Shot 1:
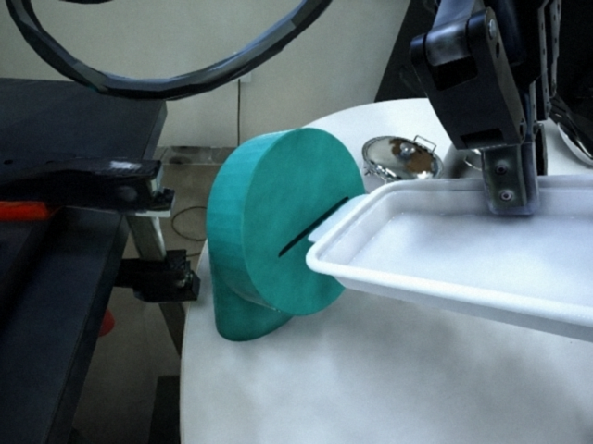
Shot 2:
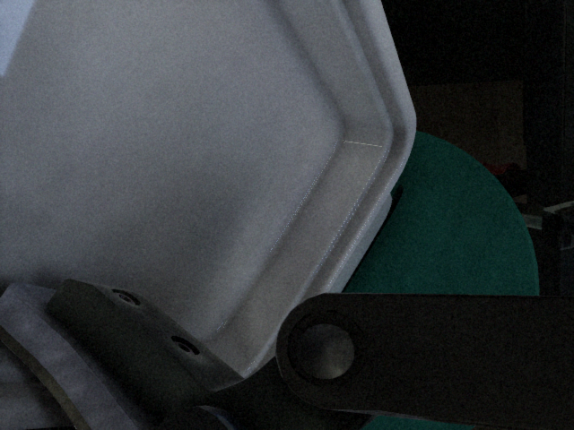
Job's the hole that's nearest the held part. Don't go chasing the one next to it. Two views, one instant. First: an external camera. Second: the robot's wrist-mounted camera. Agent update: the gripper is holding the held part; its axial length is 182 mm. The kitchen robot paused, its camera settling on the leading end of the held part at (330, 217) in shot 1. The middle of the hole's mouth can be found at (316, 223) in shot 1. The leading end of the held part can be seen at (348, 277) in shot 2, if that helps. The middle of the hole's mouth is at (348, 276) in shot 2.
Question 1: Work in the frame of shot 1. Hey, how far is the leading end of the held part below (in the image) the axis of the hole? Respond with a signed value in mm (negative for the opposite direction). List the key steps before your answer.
Leading end at (330, 217), hole at (316, 223)
Gap along the axis ≈ 12.5 mm
Pushed straight in, it lands at (315, 216)
Its miss has a component of 6.7 px toward the top of the picture
Scale that way ≈ 1.53 px/mm
Offset = 6.7 / 1.53 = 4.4 mm
Answer: -4.4
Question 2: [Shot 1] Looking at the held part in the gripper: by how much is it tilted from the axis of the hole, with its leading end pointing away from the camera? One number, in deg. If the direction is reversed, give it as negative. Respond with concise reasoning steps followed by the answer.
If it were straight, the held part would be seen about 51° from end-on
It's seen about 51° from end-on
Its tail end leans 51 - 51 = 0°
Answer: 0
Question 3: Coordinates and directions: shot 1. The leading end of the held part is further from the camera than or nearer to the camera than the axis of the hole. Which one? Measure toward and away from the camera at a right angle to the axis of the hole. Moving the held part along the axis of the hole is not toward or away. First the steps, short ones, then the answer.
Shot 1: leading end at (330, 217), hole at (316, 223)
Shot 2: leading end at (348, 277), hole at (348, 276)
Let g be the gap along the axis, d the offset away from shot 1's camera, and s the offset downward in shot 1
s ≈ -4.4 mm
In shot 1 it looks 8.2 mm out along the axis: 0.76 g + 0.65 d + 0.01 s = 8.2
In shot 2 it looks 0.2 mm across the axis (down is positive): 0.9 d - 0.44 s = 0.2
Solving: g = 12.5 mm, d = -1.9 mm
Answer: nearer
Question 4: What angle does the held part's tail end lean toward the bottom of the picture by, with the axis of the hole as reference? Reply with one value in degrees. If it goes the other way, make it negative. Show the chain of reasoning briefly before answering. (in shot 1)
Leading end at (330, 217)
50 mm back along its center line: (404, 221)
If it were straight, that would be at (404, 222)
The difference has a component of 1.1 px toward the top of the picture
At about 1.9 px/mm, that's 1.1 / 1.9 = 0.6 mm
Its tail end leans asin(0.6 / 50) = 1° that way, so its leading end points toward the bottom of the picture
Answer: -1
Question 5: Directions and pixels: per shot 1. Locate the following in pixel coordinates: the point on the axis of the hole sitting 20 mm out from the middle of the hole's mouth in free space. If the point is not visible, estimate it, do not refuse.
(341, 225)
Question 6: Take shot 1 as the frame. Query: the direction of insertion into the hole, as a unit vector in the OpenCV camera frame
[-0.72, -0.06, 0.70]
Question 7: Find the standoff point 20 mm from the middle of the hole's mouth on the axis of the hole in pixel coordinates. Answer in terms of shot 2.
(331, 262)
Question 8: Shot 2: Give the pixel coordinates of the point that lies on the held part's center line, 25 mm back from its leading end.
(324, 259)
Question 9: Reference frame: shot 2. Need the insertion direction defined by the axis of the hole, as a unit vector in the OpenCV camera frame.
[0.39, 0.33, 0.86]
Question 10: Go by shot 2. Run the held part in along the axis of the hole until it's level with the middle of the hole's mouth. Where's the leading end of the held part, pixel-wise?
(358, 284)
